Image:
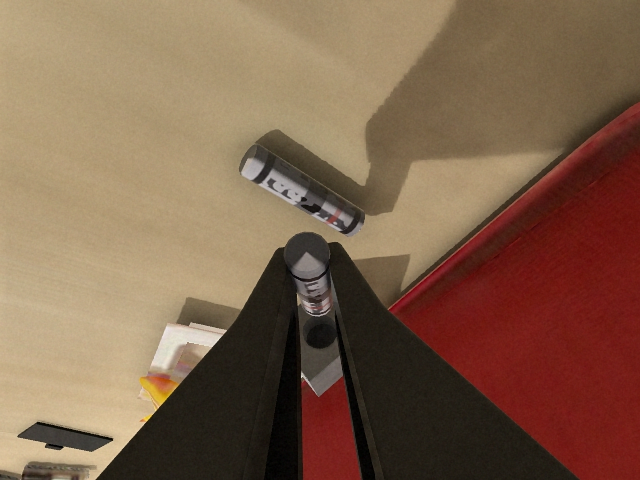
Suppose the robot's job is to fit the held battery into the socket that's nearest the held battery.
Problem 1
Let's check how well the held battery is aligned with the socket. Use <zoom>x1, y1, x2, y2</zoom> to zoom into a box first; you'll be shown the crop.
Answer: <zoom>230, 210, 400, 380</zoom>
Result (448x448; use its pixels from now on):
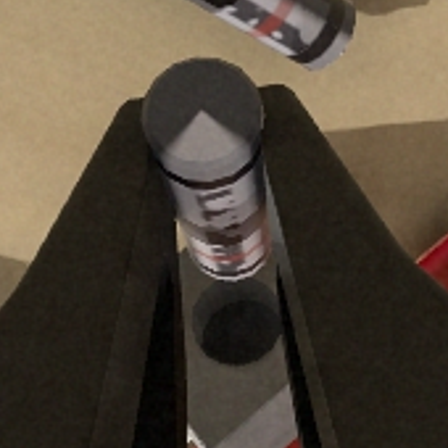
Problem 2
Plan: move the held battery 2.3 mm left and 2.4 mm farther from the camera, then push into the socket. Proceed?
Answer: Not yet. That move goes the wrong way. Tilt the held battery's tail end 7° farther from the camera, pivoting on its leading end. Shift the held battery 2.3 mm left and 2.4 mm closer to the camera. Then push it straight in.
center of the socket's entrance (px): [236, 319]
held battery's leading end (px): [231, 240]
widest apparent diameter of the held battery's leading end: 85 px
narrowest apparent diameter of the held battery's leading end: 81 px
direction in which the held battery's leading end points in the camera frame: [0.05, 0.38, 0.92]
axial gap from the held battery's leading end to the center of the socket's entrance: 22.1 mm
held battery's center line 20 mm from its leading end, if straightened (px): [211, 172]
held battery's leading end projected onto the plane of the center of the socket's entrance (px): [247, 298]
